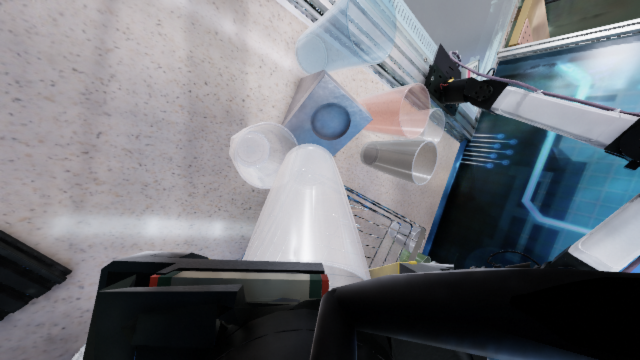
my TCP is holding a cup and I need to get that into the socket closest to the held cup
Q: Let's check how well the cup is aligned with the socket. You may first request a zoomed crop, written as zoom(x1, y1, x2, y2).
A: zoom(180, 40, 440, 300)
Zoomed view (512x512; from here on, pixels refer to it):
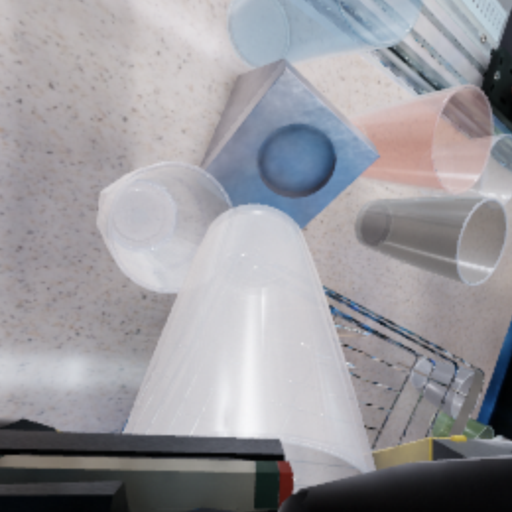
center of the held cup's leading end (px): (255,247)
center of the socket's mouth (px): (296,163)
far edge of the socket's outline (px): (296,198)
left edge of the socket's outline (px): (256,165)
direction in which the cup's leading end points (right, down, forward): [-0.02, -0.62, 0.78]
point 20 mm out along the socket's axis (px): (297,175)
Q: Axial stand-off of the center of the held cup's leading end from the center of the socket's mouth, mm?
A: Hard to tell from this far: about 103 to 136 mm. A closer look would settle it.
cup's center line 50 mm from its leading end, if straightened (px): (252,310)
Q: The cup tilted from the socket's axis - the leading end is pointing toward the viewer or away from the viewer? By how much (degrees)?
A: away, 3°
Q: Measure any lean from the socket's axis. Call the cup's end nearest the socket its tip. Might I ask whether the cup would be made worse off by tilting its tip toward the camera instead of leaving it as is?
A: No
